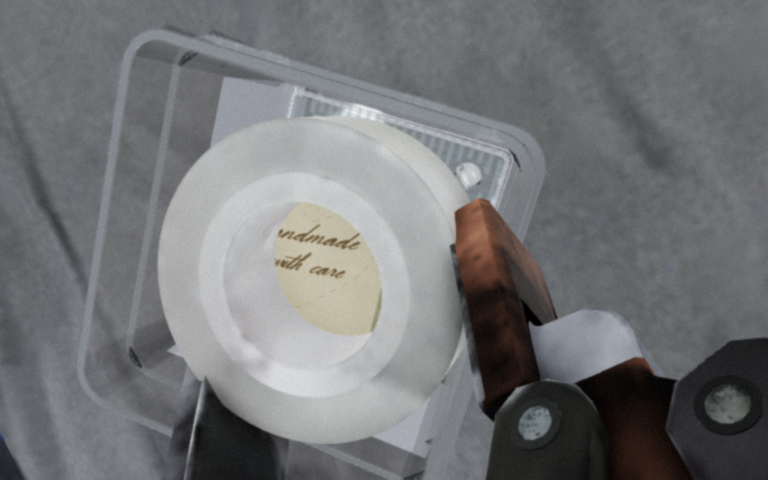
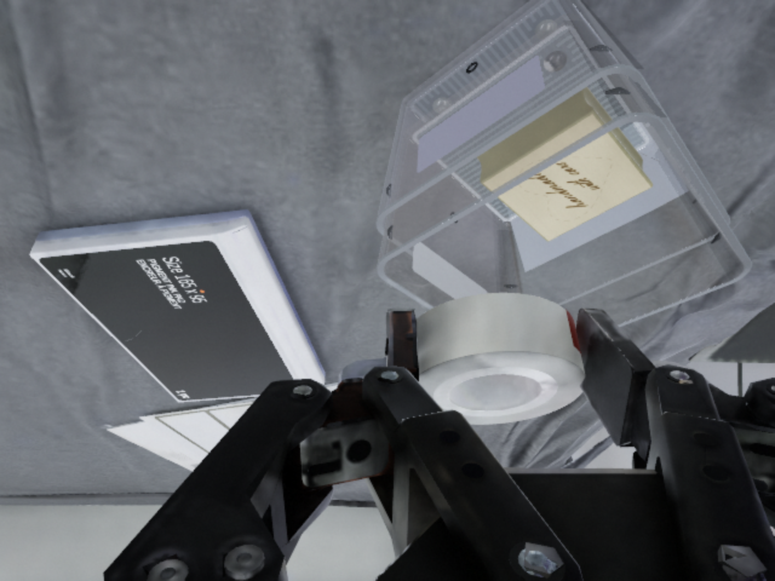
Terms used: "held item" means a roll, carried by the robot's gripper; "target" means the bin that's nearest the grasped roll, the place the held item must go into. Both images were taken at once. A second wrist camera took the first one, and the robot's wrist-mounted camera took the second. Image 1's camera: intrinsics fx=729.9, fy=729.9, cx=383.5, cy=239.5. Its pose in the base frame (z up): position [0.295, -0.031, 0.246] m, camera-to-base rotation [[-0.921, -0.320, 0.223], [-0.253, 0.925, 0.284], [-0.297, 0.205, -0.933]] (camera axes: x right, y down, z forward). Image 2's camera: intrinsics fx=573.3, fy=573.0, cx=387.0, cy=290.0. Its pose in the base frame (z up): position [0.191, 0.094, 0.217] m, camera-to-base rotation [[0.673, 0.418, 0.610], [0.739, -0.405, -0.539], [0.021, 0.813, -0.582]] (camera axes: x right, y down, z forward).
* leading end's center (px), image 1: [342, 263]
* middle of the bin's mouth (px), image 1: [274, 287]
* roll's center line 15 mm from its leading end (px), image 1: [309, 282]
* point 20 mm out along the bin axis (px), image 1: [233, 312]
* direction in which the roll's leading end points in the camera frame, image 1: [0.31, -0.17, 0.94]
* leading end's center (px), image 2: [487, 337]
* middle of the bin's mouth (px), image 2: [565, 271]
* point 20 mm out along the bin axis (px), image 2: [577, 319]
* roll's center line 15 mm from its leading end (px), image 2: [493, 381]
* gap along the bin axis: 27.8 mm
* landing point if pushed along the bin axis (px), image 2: [478, 268]
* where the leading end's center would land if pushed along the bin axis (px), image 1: [387, 233]

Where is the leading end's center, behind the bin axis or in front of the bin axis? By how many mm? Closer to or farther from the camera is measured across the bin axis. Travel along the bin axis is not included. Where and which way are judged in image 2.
in front, 11.6 mm

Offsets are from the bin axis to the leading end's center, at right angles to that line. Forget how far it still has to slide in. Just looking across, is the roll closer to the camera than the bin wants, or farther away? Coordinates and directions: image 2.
closer

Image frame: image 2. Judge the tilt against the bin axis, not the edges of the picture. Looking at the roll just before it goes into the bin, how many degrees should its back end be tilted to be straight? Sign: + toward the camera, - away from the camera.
+2°

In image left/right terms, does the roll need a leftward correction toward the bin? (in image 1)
Yes

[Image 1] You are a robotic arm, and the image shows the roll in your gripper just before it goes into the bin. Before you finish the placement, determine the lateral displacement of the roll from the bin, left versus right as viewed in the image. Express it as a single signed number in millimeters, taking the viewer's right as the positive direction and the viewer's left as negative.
+27.5 mm

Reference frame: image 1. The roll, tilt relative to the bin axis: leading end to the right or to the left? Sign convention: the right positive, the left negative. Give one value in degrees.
1
